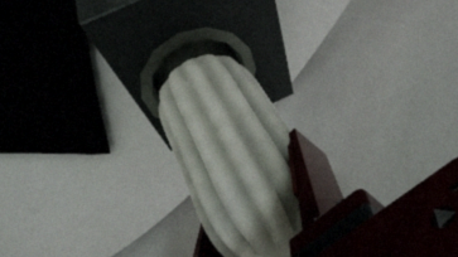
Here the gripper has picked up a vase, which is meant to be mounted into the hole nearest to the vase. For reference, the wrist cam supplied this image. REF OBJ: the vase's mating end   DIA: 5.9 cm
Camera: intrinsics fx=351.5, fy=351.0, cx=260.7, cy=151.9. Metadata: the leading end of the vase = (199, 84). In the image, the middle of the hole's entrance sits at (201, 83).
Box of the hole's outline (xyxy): [152, 39, 245, 119]
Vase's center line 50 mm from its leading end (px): (234, 148)
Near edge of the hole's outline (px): (182, 43)
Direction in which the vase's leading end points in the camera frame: [-0.45, -0.76, 0.46]
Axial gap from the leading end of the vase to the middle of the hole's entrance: 7 mm
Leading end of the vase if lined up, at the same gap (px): (204, 89)
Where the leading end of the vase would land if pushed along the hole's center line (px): (196, 78)

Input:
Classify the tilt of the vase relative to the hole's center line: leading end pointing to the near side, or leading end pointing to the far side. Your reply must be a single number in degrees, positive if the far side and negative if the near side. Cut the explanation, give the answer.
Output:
-9

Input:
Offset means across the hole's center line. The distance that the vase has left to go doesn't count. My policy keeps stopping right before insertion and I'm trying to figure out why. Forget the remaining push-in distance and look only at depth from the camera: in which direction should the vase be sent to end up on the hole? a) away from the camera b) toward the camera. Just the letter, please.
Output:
a

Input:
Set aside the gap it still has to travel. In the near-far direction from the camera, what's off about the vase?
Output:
It's too near the camera.

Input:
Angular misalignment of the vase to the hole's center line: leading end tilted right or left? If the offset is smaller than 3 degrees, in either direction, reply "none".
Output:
none

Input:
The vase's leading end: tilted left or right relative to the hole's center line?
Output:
Left
